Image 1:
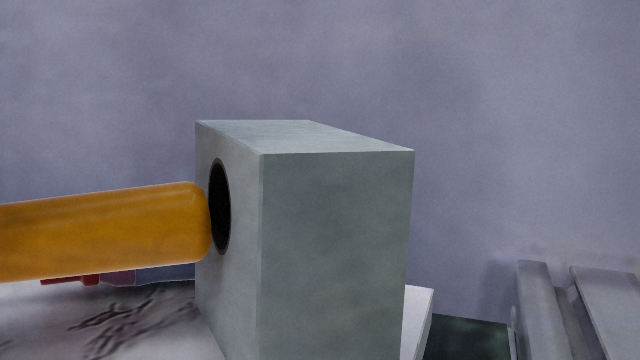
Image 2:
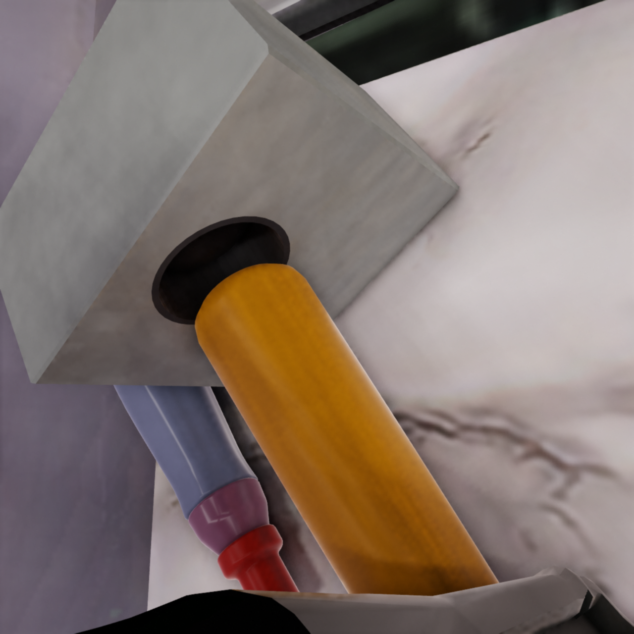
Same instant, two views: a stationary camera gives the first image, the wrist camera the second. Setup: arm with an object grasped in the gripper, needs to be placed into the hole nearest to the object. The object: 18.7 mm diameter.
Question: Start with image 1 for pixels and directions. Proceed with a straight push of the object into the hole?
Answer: No. Swing the object's back end 3° toward the top of the picture and 2° toward the viewer, pivoting on its leading end. Move the object 2.9 mm toward the top of the picture and 1.9 mm toward the viewer. Then slide it straight in.
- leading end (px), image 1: (206, 219)
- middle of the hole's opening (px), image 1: (218, 206)
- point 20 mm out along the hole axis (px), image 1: (127, 211)
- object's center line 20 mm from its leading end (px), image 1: (115, 230)
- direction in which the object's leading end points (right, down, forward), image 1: [0.93, -0.09, 0.36]
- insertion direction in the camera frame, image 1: [0.92, -0.04, 0.40]
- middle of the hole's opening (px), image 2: (224, 274)
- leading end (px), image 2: (242, 294)
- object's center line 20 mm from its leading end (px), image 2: (308, 400)
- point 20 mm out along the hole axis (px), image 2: (286, 378)
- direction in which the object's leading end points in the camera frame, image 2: [-0.51, -0.75, 0.41]
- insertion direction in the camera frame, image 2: [-0.49, -0.73, 0.47]
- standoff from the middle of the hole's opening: 2.6 mm
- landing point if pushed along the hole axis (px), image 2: (235, 283)
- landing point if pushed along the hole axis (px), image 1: (217, 219)
